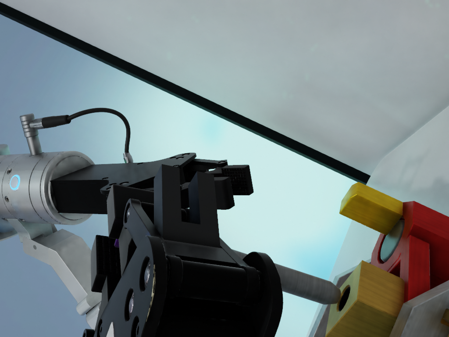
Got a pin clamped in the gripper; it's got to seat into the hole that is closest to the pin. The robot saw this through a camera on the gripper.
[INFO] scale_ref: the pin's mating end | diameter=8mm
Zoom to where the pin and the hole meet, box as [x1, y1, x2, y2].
[260, 217, 380, 337]
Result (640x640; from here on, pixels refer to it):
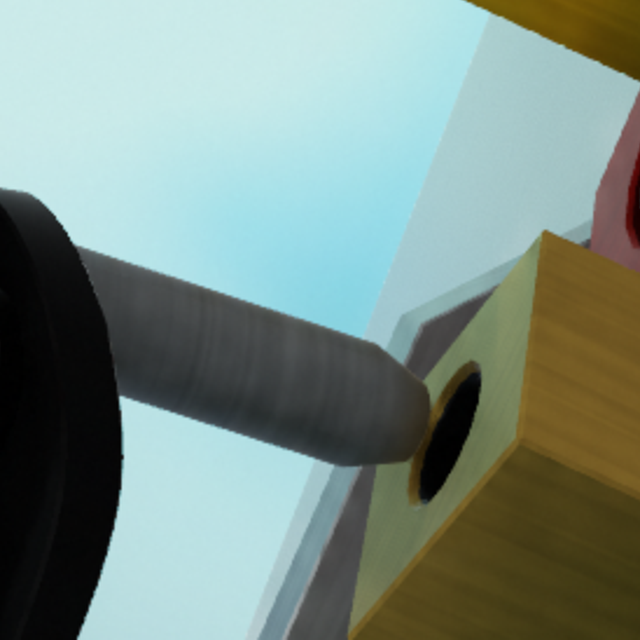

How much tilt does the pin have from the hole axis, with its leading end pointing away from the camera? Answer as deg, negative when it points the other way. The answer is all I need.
9

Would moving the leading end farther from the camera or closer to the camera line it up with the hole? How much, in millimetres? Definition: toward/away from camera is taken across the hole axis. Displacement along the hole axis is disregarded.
farther, 4.2 mm

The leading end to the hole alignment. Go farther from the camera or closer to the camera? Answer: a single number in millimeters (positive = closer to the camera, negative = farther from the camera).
-4.2

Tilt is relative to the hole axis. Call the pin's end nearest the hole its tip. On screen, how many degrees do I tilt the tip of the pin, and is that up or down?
7°, down

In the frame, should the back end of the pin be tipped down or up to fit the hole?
up
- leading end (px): (414, 423)
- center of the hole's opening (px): (445, 435)
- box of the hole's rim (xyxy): [414, 372, 477, 500]
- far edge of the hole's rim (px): (429, 428)
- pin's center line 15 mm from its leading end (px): (196, 352)
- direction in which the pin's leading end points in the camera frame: [0.94, 0.33, 0.13]
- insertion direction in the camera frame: [0.90, 0.43, -0.04]
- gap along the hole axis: 3.2 mm
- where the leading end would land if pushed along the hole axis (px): (460, 445)
